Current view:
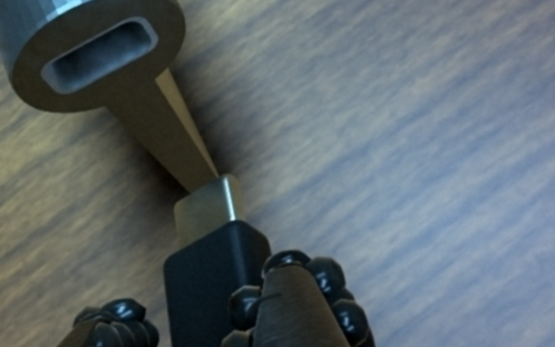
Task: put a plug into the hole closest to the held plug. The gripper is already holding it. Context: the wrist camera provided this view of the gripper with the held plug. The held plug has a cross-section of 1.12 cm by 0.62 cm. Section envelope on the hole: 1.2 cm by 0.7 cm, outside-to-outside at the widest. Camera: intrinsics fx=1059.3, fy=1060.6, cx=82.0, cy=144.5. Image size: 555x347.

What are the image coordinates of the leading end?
[204, 189]

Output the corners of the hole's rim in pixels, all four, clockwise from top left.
[41, 67], [136, 16], [156, 45], [66, 94]

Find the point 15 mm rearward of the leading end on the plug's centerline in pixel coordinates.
[223, 304]

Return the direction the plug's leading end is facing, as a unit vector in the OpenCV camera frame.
[-0.05, -0.74, 0.67]

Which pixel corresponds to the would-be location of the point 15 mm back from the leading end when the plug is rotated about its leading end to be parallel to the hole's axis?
[259, 310]

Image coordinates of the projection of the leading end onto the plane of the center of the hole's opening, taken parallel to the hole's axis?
[147, 65]

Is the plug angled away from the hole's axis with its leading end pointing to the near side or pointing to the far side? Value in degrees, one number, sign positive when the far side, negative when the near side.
14

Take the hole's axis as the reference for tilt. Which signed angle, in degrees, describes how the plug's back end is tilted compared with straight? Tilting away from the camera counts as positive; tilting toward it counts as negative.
-14°

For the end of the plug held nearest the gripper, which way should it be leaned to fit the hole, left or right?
right

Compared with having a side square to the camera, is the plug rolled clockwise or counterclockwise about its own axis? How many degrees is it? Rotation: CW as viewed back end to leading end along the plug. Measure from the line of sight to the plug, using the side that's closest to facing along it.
counterclockwise, 33 deg

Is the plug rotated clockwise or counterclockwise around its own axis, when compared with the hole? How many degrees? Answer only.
counterclockwise, 18 deg

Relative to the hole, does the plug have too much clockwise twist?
No.

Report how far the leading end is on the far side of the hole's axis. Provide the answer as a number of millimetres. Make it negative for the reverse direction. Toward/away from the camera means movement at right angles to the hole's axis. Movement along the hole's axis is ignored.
5.8

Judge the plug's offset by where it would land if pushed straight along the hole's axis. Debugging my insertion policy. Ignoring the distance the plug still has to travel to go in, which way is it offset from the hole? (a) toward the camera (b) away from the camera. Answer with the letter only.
b

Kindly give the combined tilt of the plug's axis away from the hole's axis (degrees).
19 deg
